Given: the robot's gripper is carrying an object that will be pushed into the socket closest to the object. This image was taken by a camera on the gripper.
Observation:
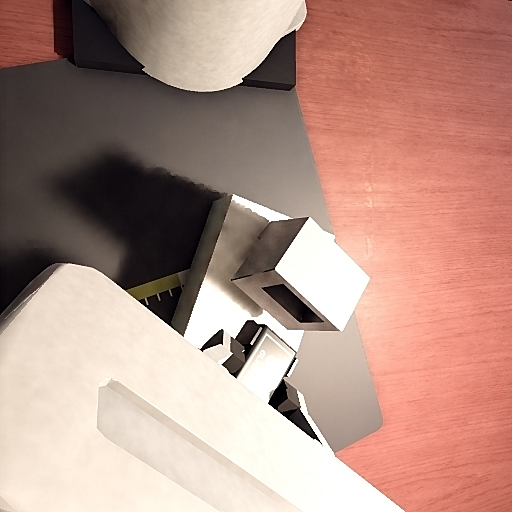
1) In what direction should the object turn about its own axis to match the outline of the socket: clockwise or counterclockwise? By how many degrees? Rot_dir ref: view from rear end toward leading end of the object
2° counterclockwise

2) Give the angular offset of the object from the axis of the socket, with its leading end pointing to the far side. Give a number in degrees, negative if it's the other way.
+1

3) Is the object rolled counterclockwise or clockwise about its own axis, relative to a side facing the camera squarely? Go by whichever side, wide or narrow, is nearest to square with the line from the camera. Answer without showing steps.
Clockwise

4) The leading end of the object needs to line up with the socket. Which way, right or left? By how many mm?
0.3 mm left

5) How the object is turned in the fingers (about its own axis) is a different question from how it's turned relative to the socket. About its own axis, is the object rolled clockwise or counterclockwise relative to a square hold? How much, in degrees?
2° clockwise

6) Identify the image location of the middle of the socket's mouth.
(292, 304)

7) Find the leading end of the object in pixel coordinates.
(273, 335)

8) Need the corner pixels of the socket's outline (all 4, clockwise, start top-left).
(260, 287), (283, 283), (325, 322), (299, 322)

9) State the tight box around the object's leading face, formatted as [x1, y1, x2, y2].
[248, 319, 297, 351]

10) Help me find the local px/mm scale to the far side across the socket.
0.7

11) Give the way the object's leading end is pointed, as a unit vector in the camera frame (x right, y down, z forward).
[0.52, -0.73, 0.44]

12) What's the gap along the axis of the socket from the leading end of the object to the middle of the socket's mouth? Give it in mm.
21.1 mm

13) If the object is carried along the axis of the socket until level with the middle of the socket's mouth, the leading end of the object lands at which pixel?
(292, 305)
